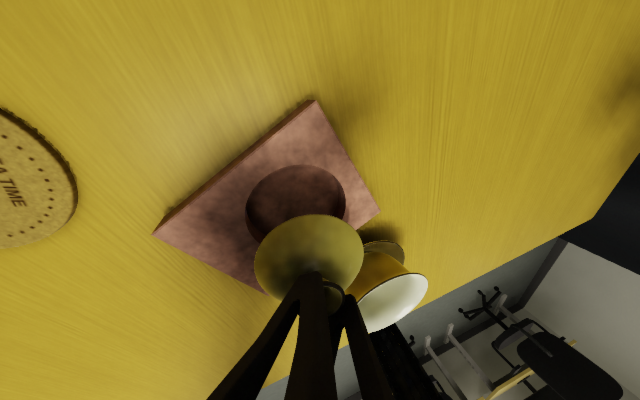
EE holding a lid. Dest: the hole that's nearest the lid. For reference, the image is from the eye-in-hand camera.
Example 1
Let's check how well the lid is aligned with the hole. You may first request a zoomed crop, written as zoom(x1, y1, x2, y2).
zoom(200, 80, 450, 330)
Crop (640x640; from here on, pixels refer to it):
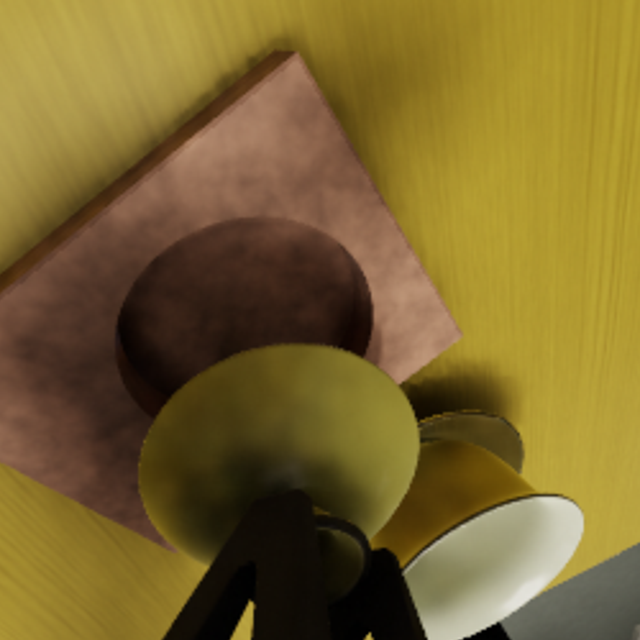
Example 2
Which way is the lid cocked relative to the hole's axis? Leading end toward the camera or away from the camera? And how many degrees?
Away, 8 degrees
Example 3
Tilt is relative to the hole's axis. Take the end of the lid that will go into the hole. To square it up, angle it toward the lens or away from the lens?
Toward the lens
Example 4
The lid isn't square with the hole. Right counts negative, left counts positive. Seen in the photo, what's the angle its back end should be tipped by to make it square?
-5°
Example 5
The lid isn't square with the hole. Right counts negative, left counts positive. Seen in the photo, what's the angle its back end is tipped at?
5°
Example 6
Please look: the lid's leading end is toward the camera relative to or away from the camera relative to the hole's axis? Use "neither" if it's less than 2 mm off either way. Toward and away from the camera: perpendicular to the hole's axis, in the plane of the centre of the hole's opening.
Away
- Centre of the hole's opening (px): (254, 342)
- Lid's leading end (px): (285, 466)
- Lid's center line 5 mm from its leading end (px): (288, 479)
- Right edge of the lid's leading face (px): (415, 420)
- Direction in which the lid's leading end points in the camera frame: [-0.19, -0.37, 0.91]
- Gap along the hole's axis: 32 mm
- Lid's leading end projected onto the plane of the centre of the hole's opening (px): (260, 395)
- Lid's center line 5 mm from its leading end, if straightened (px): (290, 480)
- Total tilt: 9 degrees
